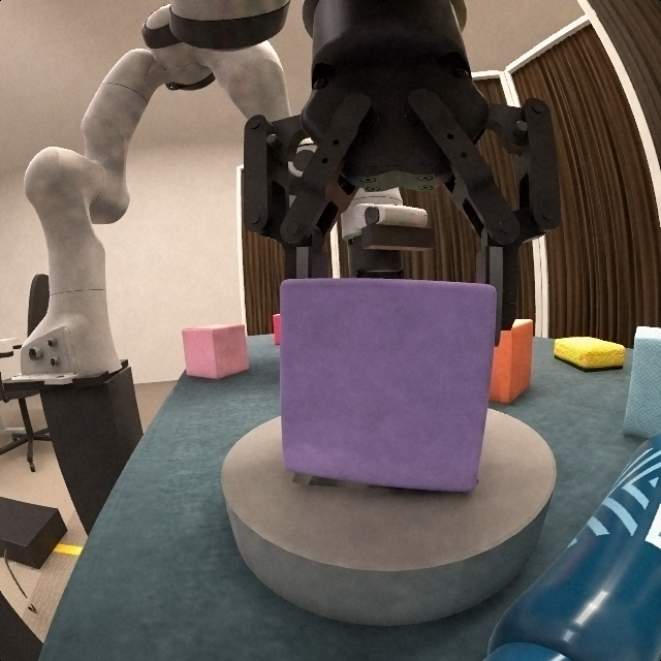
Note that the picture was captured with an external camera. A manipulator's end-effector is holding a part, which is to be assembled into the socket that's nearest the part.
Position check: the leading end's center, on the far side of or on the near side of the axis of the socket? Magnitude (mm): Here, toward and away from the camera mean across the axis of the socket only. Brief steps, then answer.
Leading end at (388, 445), socket at (388, 446)
Gap along the axis ≈ 3.9 mm
Pushed straight in, it lands at (388, 453)
Its miss has a component of 7.1 px to the near side
Scale that way ≈ 0.98 px/mm
Offset = 7.1 / 0.98 = 7.2 mm
Final answer: near side, 7.2 mm

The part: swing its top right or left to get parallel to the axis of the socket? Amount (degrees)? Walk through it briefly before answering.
Leading end at (388, 445)
50 mm back along its center line: (394, 333)
If it were straight, that would be at (386, 333)
The difference has a component of 8.0 px right
At about 2.44 px/mm, that's 8.0 / 2.44 = 3.3 mm
Its top leans asin(3.3 / 50) = 4° that way, so its leading end points left
Final answer: left, 4 deg

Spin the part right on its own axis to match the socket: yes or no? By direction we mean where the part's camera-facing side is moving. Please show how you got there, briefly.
Across its leading end, its midline runs from (314, 436) to (466, 450)
Matched to the socket, that would run from (312, 439) to (465, 447)
So it's rolled about 4° left
Final answer: yes

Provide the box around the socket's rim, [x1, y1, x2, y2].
[290, 416, 481, 485]

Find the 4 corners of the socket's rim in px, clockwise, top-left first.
(329, 417), (453, 416), (481, 485), (290, 483)

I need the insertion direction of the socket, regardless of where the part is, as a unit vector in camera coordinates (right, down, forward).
[0.06, 0.99, 0.10]
